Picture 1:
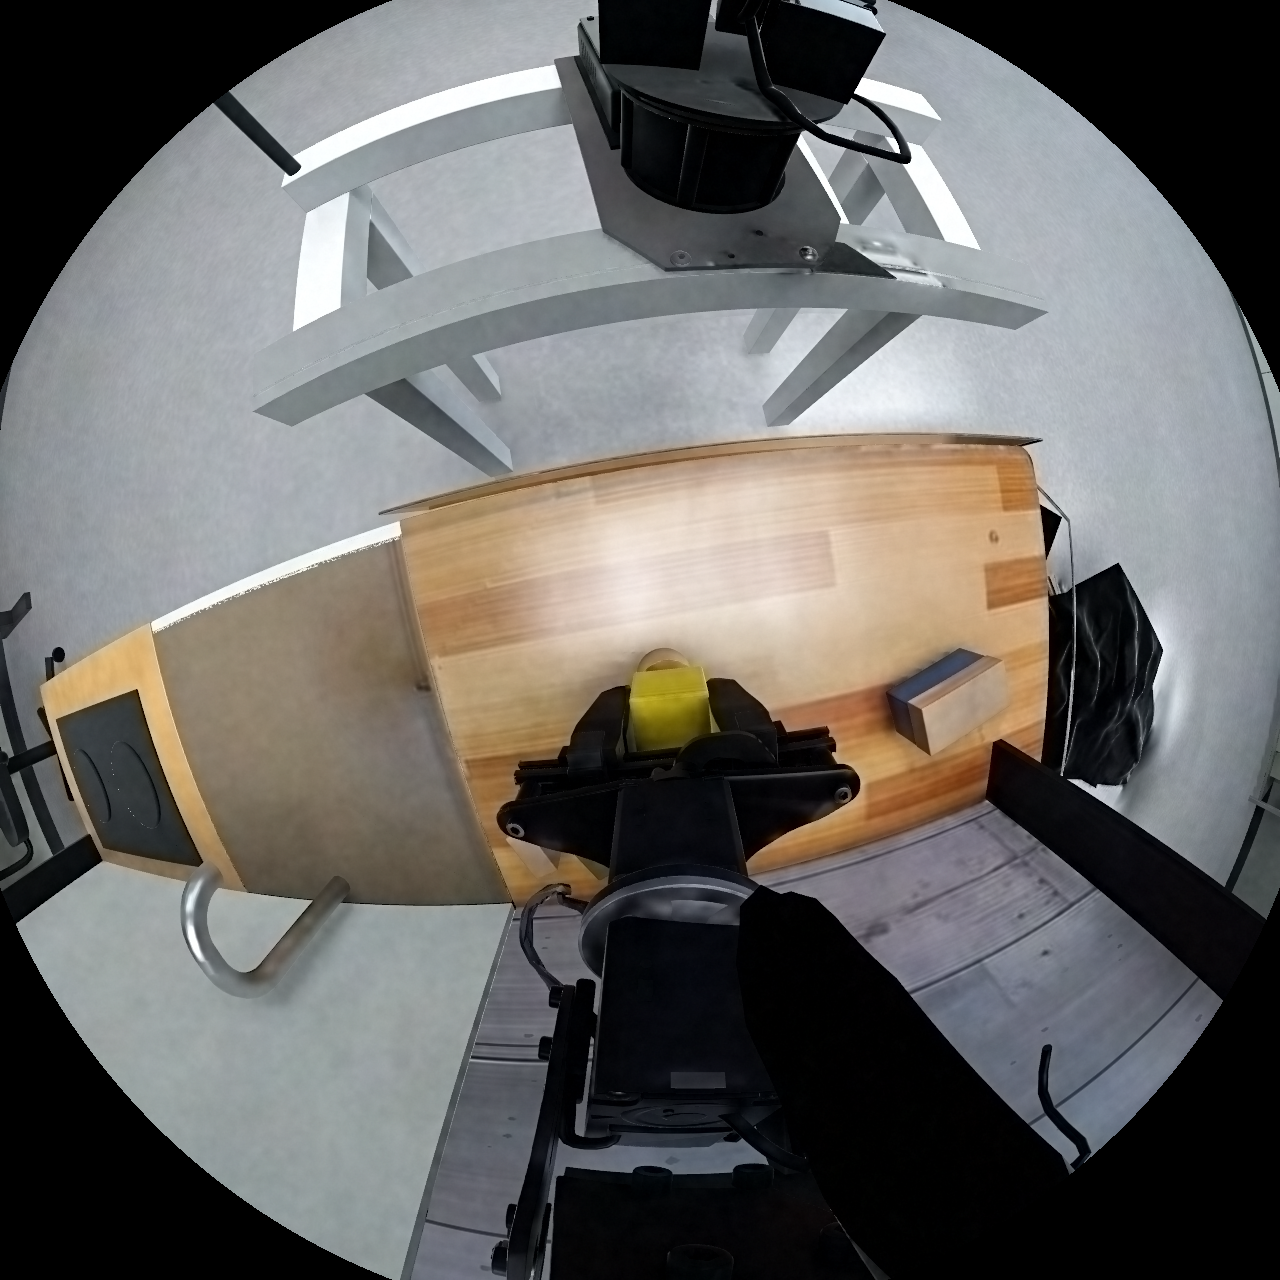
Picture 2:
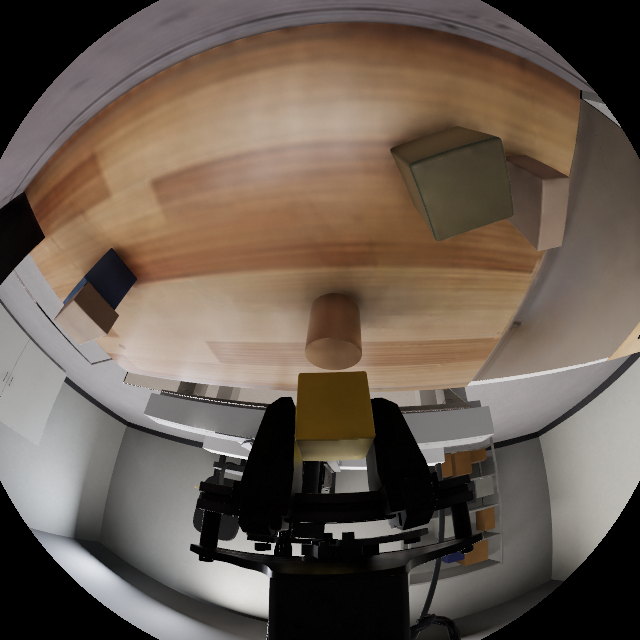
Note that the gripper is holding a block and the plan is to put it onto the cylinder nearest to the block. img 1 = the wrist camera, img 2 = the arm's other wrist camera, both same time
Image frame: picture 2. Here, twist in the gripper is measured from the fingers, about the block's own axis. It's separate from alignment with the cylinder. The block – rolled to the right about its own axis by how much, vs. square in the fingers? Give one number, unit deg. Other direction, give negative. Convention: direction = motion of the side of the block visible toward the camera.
1

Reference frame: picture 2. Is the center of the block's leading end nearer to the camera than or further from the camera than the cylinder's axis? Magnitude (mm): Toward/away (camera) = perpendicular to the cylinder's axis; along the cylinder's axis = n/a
Further, 0.1 mm

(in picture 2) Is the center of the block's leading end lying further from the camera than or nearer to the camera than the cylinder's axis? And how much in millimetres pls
Further, 0.1 mm

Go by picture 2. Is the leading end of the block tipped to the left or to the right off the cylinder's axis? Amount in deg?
Left, 4 degrees

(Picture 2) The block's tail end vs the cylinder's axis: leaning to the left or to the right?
Right

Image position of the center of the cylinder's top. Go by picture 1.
(668, 690)

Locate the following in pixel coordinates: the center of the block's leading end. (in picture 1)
(671, 702)

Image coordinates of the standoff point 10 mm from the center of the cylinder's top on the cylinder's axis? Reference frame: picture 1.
(670, 696)

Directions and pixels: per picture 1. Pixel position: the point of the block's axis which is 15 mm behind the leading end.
(671, 717)

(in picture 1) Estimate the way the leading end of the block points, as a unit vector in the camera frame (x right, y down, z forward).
[0.04, -0.26, 0.96]

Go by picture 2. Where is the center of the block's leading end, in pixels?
(332, 390)

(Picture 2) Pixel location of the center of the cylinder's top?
(333, 356)

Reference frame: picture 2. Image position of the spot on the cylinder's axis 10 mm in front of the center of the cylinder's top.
(332, 373)

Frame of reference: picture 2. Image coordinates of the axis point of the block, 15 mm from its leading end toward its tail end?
(333, 420)

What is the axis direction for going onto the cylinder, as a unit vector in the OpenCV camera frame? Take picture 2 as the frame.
[0.07, -0.74, 0.67]

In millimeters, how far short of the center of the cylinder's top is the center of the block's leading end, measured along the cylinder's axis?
18.3 mm

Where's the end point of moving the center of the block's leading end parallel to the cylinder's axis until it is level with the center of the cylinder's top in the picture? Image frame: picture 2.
(333, 356)

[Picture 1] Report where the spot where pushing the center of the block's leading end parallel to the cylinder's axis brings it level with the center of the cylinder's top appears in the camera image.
(667, 690)

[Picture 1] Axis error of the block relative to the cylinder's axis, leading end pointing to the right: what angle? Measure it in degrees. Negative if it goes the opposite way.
5

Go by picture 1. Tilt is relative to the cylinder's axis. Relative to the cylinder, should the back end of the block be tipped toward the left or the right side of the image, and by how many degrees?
Toward the right side, 5 degrees

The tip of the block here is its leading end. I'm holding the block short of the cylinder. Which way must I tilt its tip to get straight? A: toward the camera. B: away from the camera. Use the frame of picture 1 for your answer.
B

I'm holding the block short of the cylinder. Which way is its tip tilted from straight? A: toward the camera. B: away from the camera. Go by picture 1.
A
